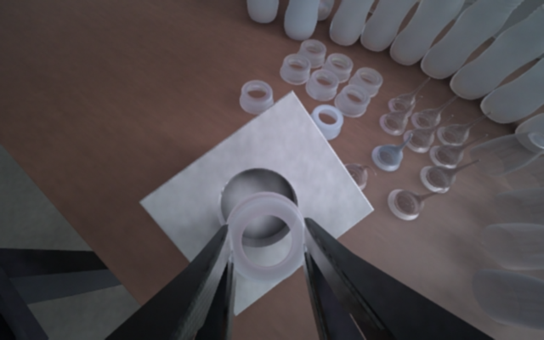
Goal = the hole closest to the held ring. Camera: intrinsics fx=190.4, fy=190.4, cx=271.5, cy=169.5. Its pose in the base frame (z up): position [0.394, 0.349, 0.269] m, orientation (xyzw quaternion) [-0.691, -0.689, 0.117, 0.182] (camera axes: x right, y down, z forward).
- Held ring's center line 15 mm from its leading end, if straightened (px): (267, 243)
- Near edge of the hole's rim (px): (253, 168)
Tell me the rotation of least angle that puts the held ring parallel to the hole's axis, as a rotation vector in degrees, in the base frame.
[-1, 8, 1]
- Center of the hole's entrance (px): (258, 208)
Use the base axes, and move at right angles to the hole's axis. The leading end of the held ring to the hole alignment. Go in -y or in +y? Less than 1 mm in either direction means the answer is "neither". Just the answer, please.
-y
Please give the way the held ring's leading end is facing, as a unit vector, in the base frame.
[-0.34, 0.03, -0.94]
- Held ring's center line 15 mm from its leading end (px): (266, 239)
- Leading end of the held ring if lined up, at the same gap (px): (258, 210)
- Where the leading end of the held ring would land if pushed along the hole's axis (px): (265, 228)
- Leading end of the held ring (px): (265, 231)
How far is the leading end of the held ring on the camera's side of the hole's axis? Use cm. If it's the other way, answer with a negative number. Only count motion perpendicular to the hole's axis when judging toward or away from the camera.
-1.23
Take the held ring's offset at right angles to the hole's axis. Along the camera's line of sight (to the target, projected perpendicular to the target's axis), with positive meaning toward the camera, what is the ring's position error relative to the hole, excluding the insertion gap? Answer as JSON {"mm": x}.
{"mm": -12.3}
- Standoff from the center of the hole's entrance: 0.49 cm
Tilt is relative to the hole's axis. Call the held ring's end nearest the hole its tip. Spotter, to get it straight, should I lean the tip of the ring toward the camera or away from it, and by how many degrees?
Toward the camera, 8°
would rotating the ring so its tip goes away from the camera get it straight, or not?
no
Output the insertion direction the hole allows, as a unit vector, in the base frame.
[-0.47, 0.00, -0.88]
